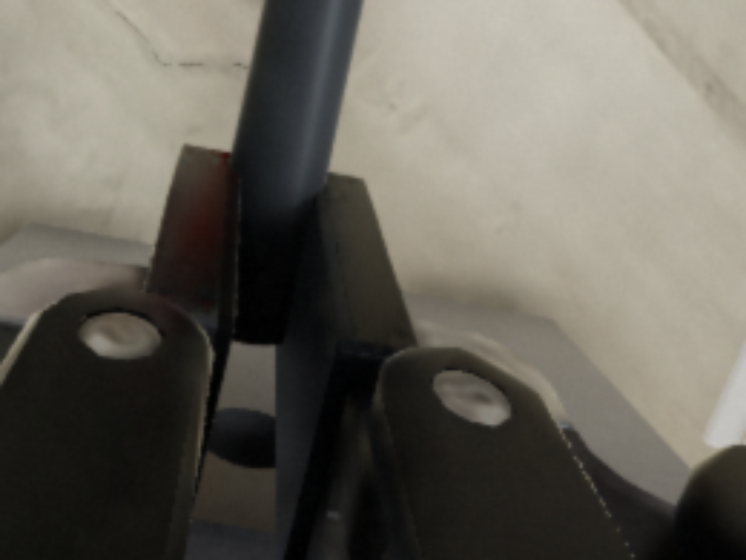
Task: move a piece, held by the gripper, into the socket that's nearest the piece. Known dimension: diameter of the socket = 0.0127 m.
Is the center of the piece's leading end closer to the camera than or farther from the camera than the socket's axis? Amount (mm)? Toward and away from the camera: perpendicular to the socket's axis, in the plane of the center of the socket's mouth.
5 mm closer
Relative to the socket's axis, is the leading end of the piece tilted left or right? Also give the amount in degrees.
1° left
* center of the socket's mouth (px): (248,436)
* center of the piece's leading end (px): (244,324)
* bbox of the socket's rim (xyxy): [196, 408, 300, 468]
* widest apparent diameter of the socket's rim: 105 px
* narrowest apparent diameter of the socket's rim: 57 px
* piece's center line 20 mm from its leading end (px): (281,152)
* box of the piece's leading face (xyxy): [195, 303, 293, 347]
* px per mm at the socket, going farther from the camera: 4.5
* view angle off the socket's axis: 61°
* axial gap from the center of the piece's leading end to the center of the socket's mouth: 15 mm
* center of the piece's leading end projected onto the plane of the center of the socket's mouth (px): (220,455)
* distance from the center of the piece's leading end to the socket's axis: 6 mm
